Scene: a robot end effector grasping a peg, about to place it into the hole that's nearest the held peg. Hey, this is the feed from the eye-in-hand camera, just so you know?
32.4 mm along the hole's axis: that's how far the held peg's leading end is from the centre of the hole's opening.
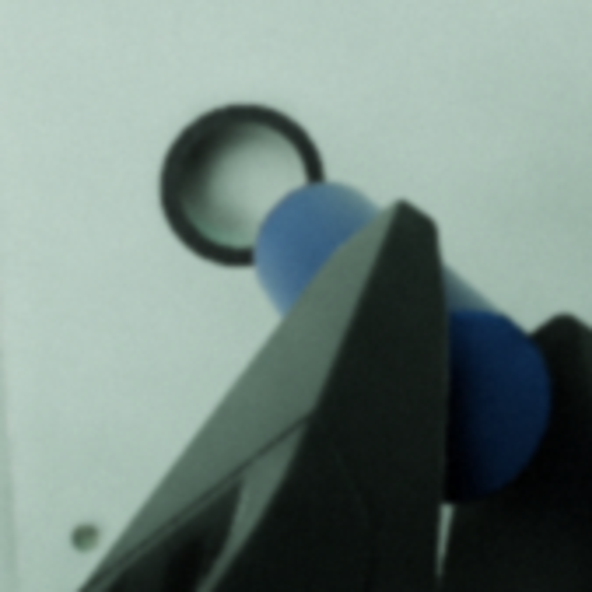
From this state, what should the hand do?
Swing the peg's tail end 10° to the left, pivoting on its leading end. Move the peg 8.5 mm to the left. Then push it straight in.
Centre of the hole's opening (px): [242, 185]
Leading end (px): [321, 250]
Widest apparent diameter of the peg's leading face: 143 px
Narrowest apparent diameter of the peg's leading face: 131 px
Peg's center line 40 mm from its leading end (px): [430, 371]
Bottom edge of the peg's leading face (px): [321, 319]
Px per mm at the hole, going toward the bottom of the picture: 7.4
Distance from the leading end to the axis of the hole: 8.5 mm
